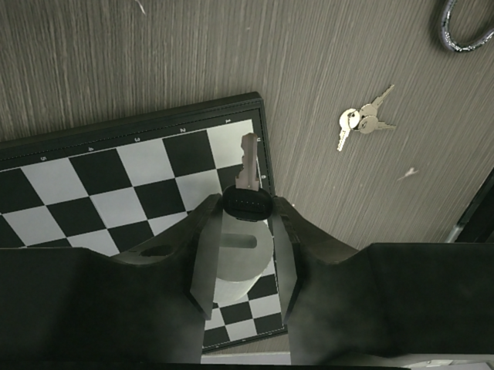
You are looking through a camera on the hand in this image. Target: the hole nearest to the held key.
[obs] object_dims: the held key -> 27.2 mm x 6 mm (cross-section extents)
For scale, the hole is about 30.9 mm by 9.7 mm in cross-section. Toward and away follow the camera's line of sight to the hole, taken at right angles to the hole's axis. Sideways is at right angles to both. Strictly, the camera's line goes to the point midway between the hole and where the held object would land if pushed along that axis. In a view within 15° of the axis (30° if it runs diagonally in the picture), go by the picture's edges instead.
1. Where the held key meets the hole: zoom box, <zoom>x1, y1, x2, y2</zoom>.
<zoom>190, 100, 350, 260</zoom>
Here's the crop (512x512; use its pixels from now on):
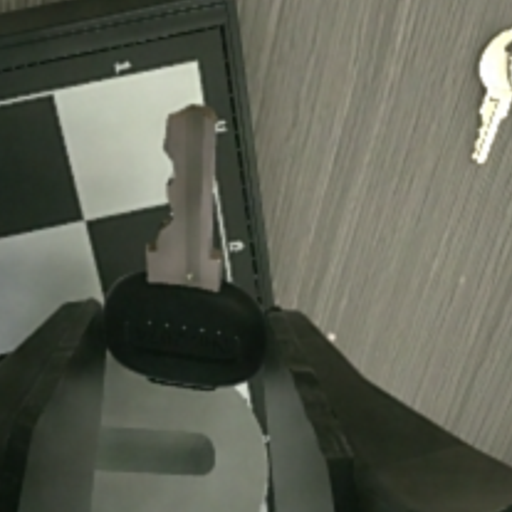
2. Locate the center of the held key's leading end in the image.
(184, 375)
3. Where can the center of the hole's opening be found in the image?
(141, 450)
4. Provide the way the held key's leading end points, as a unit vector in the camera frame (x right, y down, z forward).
[0.00, 0.59, 0.81]
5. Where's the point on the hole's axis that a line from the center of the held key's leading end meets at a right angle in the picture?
(174, 376)
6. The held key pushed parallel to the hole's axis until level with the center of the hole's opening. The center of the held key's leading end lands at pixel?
(149, 450)
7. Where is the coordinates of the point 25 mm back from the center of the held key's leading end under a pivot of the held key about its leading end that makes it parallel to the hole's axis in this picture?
(221, 295)
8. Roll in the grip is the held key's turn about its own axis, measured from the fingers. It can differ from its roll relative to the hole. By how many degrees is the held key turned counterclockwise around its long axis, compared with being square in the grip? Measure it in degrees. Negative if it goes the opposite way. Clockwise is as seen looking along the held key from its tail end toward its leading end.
-9
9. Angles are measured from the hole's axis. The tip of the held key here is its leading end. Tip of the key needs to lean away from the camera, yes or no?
No
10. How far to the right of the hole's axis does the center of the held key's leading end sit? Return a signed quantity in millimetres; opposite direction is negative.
2
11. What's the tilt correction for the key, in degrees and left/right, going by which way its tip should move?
12° left
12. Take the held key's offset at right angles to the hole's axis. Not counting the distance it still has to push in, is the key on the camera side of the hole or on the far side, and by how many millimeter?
On the far side, 1 mm.
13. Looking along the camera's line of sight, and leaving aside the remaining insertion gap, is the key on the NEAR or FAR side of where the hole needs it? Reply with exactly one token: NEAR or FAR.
FAR
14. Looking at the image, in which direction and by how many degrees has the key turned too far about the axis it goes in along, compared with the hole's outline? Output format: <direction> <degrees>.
clockwise 12
